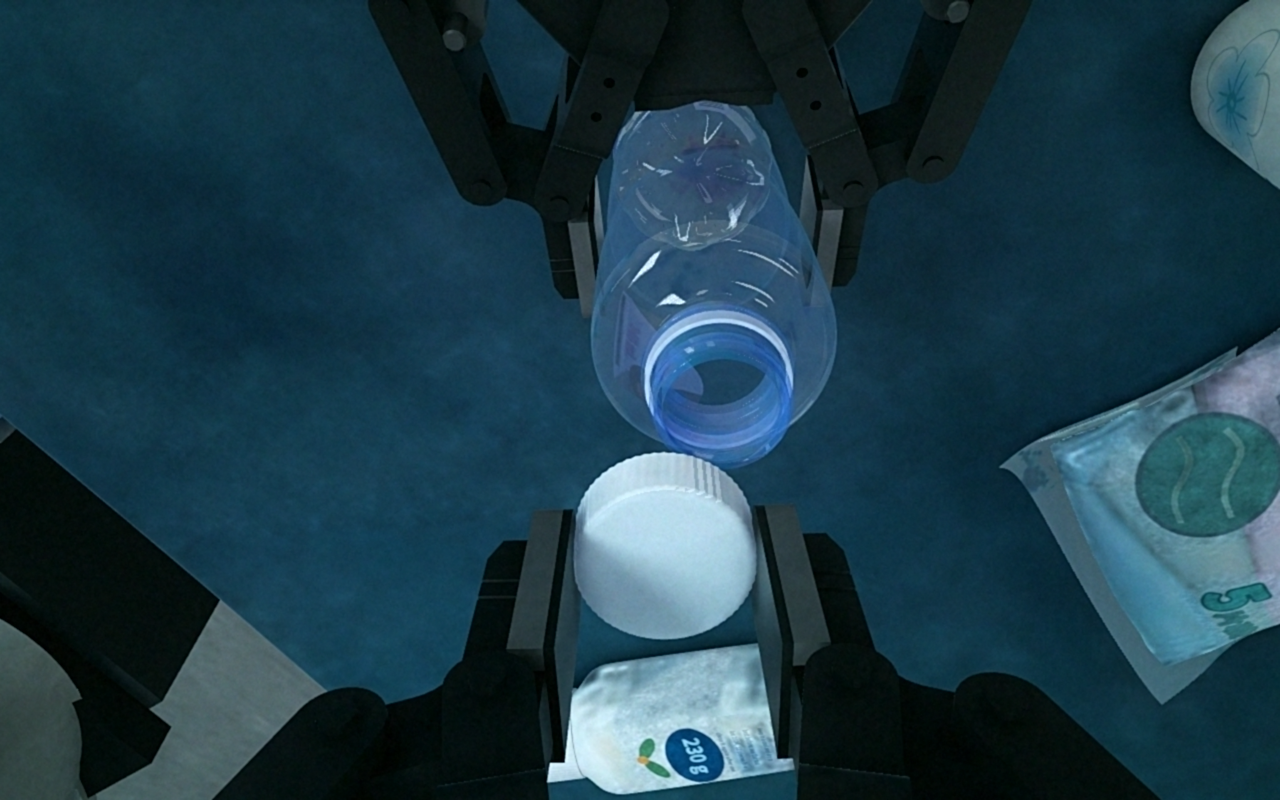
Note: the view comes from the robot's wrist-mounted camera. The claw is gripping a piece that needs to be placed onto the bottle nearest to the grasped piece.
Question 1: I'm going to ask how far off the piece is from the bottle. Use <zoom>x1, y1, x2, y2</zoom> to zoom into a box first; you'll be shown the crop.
<zoom>410, 230, 890, 710</zoom>
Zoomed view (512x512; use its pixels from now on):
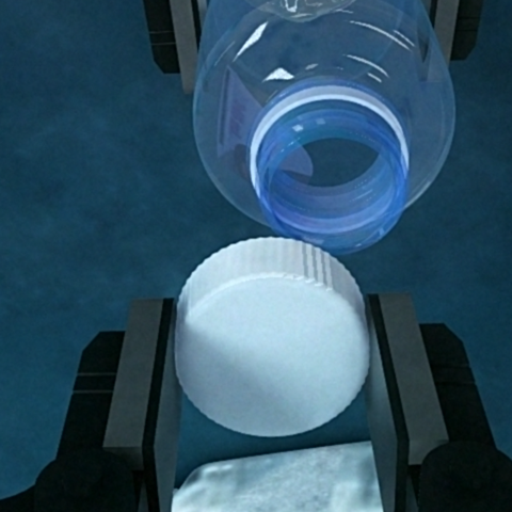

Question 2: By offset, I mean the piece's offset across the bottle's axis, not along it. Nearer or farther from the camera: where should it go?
nearer

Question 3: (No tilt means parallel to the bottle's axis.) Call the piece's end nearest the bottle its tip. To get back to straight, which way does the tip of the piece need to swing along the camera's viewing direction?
Toward the camera

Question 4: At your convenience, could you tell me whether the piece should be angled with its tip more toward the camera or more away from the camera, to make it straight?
Toward

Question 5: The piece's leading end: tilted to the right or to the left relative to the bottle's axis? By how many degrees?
1 degree left

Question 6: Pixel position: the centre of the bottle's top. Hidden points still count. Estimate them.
(332, 195)

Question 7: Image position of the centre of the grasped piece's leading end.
(270, 319)

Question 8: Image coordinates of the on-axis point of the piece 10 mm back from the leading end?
(272, 354)

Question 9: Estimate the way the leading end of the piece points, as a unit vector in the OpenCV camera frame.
[0.00, -0.43, 0.90]

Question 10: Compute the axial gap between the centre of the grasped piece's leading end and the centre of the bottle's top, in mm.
29.8

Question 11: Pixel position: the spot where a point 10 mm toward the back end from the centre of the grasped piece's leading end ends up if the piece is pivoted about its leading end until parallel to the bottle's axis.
(271, 357)

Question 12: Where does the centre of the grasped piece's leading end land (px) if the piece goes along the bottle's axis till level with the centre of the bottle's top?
(268, 225)
